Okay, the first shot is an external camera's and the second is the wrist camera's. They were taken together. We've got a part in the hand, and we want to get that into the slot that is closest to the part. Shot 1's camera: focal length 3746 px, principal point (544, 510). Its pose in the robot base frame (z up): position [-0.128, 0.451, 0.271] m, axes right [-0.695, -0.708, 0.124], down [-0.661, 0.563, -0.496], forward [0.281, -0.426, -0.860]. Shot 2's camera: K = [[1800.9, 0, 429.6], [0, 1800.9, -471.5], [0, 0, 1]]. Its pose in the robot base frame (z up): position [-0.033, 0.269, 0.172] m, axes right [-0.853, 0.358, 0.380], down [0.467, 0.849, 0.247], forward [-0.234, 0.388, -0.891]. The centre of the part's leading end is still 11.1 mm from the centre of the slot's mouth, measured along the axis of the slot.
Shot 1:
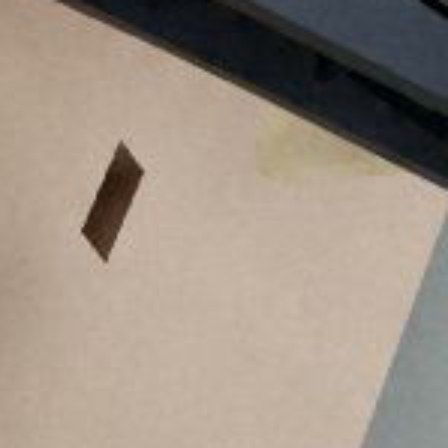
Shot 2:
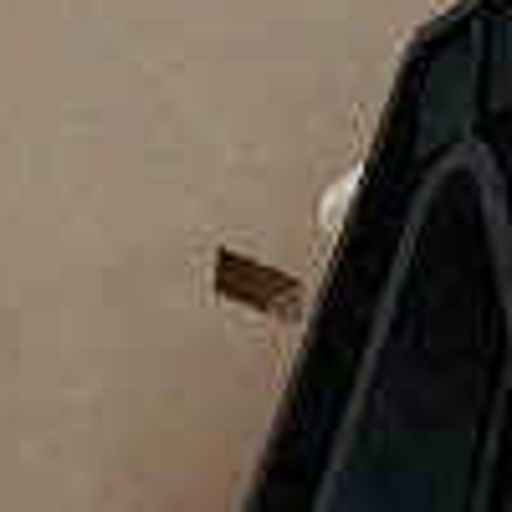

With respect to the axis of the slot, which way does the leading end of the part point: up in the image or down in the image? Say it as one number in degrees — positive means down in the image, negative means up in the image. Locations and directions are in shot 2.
+4

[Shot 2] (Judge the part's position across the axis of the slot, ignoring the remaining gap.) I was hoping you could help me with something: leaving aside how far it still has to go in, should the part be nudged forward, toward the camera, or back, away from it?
back

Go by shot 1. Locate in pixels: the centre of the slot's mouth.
(113, 201)

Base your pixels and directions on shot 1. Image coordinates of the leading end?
(258, 147)

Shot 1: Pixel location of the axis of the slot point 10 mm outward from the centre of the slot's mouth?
(245, 195)

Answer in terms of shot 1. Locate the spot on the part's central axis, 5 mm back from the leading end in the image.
(329, 139)

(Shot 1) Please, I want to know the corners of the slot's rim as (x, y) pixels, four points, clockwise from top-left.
(120, 138), (144, 172), (105, 264), (80, 231)

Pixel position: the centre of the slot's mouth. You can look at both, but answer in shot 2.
(260, 286)

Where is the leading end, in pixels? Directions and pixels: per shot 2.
(340, 233)

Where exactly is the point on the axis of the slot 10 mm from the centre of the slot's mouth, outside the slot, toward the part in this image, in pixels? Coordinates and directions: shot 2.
(356, 225)

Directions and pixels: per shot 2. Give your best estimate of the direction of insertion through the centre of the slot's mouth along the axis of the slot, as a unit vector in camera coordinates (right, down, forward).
[-0.68, 0.59, 0.44]

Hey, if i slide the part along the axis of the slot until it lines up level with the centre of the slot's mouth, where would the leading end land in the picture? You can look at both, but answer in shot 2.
(231, 301)

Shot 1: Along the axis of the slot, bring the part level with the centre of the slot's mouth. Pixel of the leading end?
(112, 154)

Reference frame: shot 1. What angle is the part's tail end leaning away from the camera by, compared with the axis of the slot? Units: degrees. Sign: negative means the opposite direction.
+4
